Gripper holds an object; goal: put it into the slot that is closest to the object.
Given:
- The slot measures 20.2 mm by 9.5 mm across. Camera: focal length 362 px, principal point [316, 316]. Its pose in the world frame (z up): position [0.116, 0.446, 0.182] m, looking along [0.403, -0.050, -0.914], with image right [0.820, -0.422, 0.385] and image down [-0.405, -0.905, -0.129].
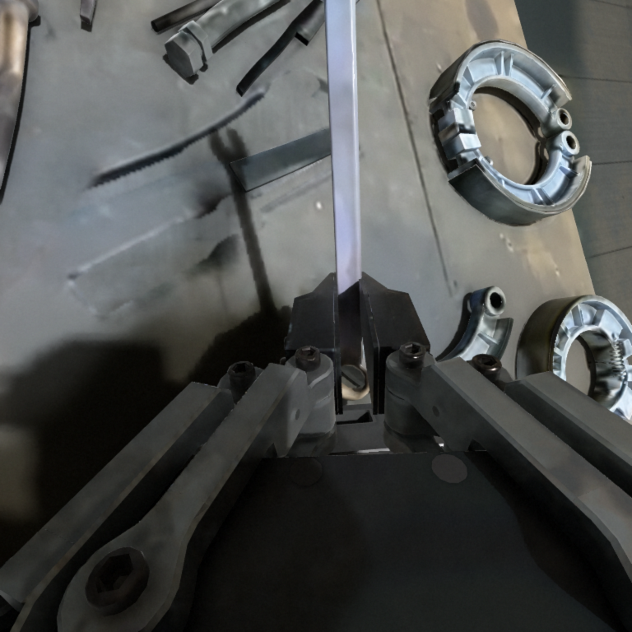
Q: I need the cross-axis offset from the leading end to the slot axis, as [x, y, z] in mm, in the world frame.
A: [-2.0, 1.0, -1.2]
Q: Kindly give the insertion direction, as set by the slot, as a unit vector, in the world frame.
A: [-0.24, -0.91, -0.34]
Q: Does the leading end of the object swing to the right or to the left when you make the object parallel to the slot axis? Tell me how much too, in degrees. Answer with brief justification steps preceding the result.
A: Leading end at [350, 396]
50 mm back along its center line: [347, 264]
If it were straight, that would be at [346, 264]
The difference has a component of 0.8 px to the right
At about 2.96 px/mm, that's 0.8 / 2.96 = 0.3 mm
Its tail end leans asin(0.3 / 50) = 0° that way
So: 0°
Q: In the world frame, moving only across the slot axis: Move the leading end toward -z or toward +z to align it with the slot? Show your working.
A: Move to the right ≈ -2.5 mm, along [0.80, -0.39, 0.46]
Move away from the viewer ≈ 0.0 mm, along [0.55, 0.16, -0.82]
z: -2.5 × 0.46 + 0.0 × -0.82 = -1.2 mm
So: -z
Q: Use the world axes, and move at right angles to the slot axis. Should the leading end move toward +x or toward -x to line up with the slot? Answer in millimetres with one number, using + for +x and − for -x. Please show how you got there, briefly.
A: Move to the right ≈ -2.5 mm, along [0.80, -0.39, 0.46]
Move away from the viewer ≈ 0.0 mm, along [0.55, 0.16, -0.82]
x: -2.5 × 0.8 + 0.0 × 0.55 = -2.0 mm
So: -2.0
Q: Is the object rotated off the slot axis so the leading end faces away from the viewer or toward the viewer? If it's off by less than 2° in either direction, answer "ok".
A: ok
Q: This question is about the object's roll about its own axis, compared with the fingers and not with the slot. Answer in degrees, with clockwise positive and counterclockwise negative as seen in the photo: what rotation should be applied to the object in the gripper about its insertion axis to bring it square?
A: -16°
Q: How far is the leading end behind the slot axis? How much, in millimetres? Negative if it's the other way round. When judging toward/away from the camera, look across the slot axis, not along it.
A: 0.0
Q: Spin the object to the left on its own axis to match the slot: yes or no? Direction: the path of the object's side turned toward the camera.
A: No
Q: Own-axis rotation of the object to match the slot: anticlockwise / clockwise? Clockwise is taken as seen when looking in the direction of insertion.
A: Anticlockwise
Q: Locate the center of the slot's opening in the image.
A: [344, 417]
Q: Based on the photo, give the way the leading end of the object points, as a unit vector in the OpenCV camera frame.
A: [0.05, 0.96, 0.28]
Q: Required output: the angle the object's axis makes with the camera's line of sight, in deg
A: 61
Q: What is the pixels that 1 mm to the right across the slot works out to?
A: 2.6
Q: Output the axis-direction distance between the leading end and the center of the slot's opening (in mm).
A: 8.7
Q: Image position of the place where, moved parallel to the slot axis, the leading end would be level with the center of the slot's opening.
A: [351, 417]
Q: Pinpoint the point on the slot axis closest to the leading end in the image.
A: [344, 396]
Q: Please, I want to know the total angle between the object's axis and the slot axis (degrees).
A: 2
